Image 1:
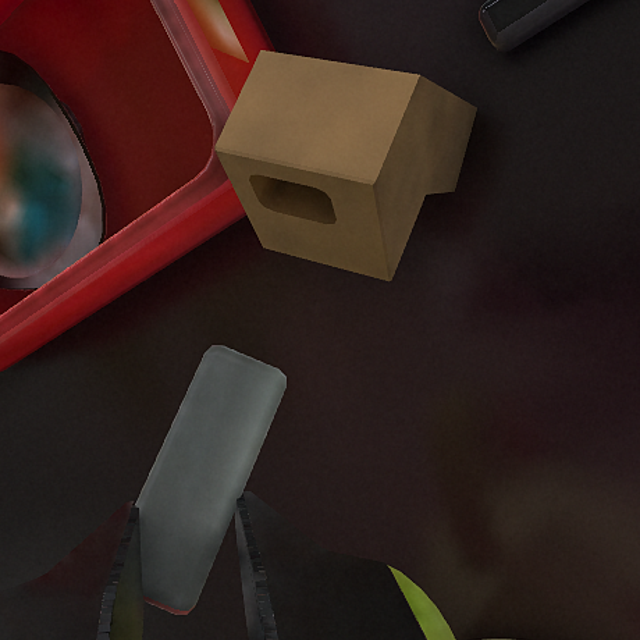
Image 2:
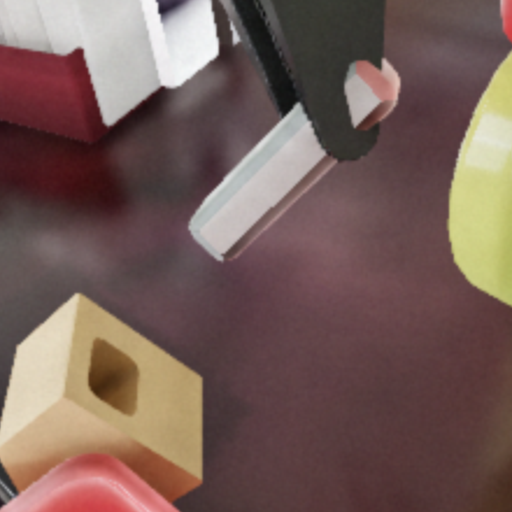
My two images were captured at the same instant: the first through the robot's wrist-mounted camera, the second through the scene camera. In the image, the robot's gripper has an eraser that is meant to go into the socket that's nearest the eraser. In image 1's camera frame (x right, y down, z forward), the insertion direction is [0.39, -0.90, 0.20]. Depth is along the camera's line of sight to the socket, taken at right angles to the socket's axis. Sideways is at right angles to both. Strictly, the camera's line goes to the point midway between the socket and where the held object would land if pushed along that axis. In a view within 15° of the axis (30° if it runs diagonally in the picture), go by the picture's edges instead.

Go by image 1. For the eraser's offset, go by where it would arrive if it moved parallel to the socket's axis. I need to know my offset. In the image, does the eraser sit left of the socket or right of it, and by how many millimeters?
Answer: Right of it, 4.0 mm
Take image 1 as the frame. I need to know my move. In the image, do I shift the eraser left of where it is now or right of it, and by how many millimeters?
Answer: Left of it, 4.0 mm
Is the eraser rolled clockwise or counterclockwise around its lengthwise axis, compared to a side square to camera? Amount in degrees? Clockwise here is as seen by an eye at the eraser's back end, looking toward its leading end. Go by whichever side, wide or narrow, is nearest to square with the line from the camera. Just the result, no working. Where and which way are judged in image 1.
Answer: 3 degrees counterclockwise
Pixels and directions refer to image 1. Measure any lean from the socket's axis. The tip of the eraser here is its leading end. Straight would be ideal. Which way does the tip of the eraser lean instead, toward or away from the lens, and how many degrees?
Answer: Away from the lens, 4°
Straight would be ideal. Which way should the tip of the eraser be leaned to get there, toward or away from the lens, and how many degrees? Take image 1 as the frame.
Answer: Toward the lens, 4°
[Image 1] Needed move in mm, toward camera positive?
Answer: -7.7 mm
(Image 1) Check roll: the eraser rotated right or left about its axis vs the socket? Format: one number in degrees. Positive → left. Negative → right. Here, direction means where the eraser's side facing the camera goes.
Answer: -19
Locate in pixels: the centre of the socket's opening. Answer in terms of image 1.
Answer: (292, 200)
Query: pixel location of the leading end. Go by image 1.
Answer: (249, 362)
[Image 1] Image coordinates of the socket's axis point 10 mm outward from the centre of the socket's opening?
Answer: (270, 252)
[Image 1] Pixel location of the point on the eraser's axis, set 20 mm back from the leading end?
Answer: (194, 488)
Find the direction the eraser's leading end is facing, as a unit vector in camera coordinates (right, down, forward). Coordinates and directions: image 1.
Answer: [0.38, -0.88, 0.28]
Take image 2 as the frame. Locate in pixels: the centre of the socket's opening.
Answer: (114, 376)
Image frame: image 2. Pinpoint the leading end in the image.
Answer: (210, 237)
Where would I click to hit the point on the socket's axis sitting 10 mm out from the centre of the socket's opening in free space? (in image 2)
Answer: (151, 347)
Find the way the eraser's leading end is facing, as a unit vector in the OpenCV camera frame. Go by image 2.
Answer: [-0.62, 0.54, 0.57]
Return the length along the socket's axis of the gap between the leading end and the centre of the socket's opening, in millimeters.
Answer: 30.0
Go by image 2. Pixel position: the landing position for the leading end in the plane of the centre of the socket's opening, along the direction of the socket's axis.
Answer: (93, 335)
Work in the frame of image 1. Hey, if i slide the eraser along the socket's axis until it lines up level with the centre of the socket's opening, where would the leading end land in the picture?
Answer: (324, 189)
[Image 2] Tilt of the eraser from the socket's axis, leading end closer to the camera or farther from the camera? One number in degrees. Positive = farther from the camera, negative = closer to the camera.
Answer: 1
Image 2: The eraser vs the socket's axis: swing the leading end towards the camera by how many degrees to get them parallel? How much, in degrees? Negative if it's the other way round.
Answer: 1
